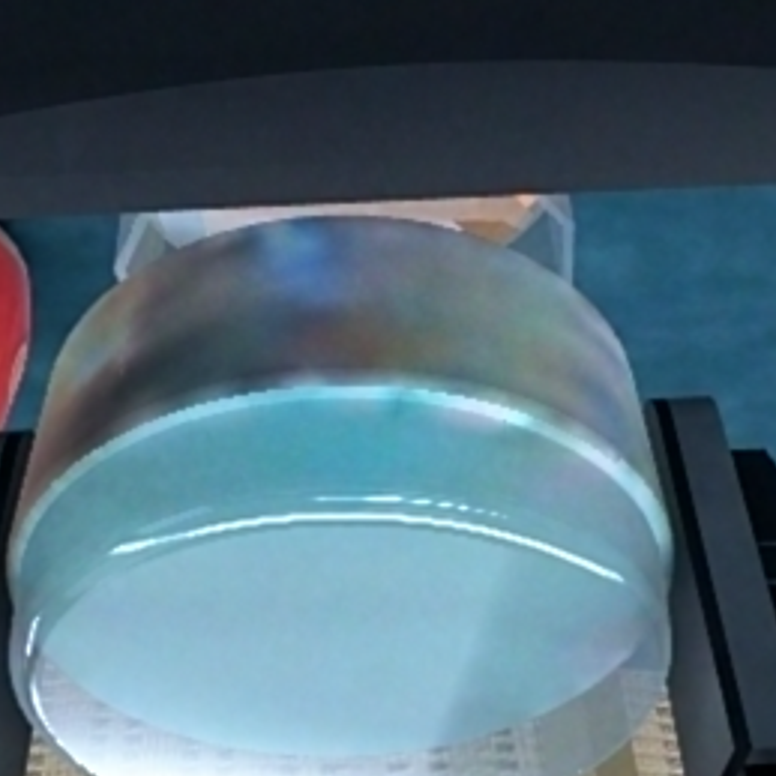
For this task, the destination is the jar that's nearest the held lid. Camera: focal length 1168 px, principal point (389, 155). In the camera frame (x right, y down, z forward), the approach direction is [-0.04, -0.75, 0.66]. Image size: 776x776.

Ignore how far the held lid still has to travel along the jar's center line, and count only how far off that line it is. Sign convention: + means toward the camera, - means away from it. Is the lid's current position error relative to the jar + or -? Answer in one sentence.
The error is +.

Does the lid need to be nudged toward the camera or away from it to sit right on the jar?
Away from it

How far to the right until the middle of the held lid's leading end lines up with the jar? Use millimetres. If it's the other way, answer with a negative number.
0.8

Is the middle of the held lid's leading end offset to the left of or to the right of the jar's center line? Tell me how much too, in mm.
0.8 mm left

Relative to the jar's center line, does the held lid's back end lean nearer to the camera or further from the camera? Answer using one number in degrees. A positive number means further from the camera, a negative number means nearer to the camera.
-10.9

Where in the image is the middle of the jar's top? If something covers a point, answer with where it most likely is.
(348, 284)

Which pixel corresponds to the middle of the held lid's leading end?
(343, 431)

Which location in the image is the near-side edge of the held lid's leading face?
(340, 212)

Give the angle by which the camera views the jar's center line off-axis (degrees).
55.2

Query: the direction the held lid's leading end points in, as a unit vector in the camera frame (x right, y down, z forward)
[-0.03, -0.62, 0.79]

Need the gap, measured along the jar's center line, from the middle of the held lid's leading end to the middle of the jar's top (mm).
23.6

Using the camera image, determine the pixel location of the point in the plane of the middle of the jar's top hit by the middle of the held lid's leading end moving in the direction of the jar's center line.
(341, 266)

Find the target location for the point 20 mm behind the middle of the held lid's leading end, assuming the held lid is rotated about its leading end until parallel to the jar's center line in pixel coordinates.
(346, 603)

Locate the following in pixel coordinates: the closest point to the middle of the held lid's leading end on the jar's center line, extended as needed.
(350, 447)
